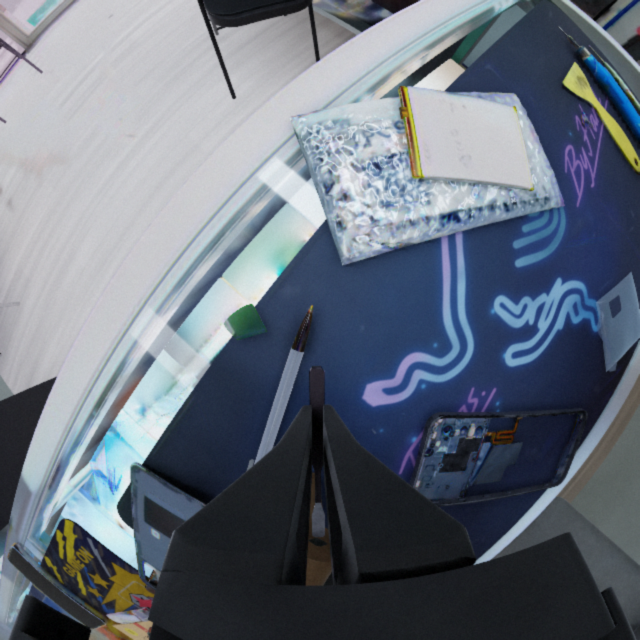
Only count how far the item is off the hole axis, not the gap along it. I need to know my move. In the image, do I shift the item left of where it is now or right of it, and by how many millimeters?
Right of it, 0.9 mm
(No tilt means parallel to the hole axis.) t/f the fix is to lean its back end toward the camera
false
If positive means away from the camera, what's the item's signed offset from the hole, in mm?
+1.9 mm
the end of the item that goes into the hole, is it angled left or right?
right
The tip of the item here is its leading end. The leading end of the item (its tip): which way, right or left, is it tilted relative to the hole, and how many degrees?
Right, 16°
